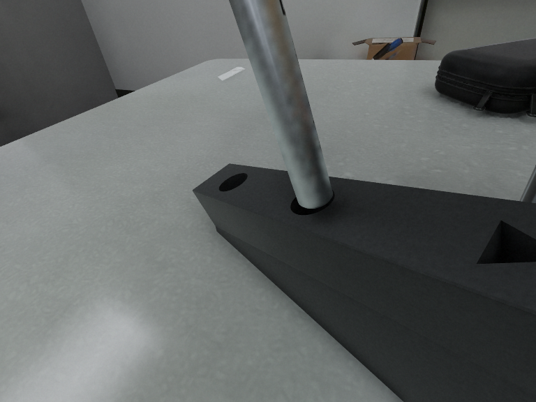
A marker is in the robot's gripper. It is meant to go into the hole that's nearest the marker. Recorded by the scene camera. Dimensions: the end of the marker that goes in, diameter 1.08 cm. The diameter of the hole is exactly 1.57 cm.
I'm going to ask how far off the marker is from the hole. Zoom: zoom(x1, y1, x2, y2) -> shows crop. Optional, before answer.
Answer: zoom(200, 70, 410, 280)
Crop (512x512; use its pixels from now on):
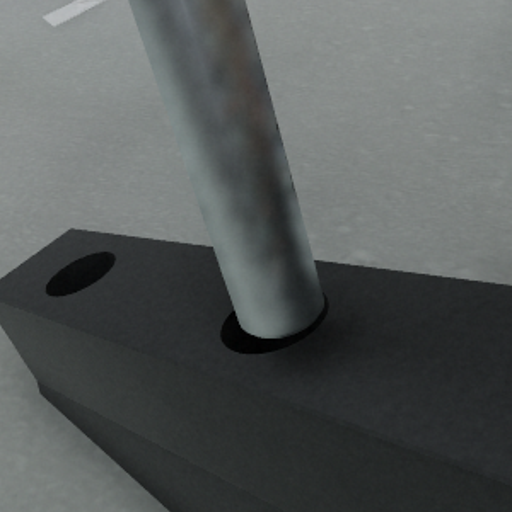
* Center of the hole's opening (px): (273, 317)
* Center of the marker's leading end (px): (282, 316)
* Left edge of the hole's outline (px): (220, 338)
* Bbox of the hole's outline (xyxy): [220, 285, 328, 354]
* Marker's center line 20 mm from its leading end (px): (238, 170)
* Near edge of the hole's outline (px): (284, 347)
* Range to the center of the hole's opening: 9.6 cm
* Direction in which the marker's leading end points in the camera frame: [0.33, 0.81, 0.49]
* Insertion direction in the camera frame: [0.39, 0.79, 0.48]
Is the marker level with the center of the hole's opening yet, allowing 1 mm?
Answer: No
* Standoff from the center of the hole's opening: 4.9 mm
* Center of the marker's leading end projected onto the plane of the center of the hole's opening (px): (294, 346)
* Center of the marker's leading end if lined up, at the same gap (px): (261, 289)
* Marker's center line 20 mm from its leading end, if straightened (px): (226, 174)
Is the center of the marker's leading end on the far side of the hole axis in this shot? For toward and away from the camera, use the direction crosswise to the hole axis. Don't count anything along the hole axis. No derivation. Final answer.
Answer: No
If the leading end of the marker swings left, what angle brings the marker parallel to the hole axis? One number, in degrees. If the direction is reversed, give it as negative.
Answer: -4
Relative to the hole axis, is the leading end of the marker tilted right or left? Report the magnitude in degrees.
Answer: Left, 4 degrees
